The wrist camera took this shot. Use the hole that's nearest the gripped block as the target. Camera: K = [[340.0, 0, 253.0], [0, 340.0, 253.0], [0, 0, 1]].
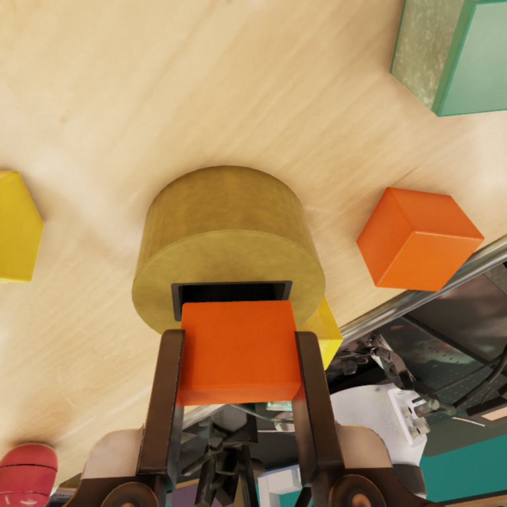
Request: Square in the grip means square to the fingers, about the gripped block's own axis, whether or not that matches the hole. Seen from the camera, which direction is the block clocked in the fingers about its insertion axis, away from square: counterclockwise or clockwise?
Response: counterclockwise
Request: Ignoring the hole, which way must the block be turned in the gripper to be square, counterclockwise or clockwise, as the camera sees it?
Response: It must be turned clockwise in the gripper.
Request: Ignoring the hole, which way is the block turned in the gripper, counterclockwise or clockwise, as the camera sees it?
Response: It's turned counterclockwise in the gripper.
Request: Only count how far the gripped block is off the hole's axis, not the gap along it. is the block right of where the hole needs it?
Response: yes
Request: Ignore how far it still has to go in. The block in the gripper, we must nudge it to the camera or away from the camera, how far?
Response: Away from the camera, 2.1 mm.
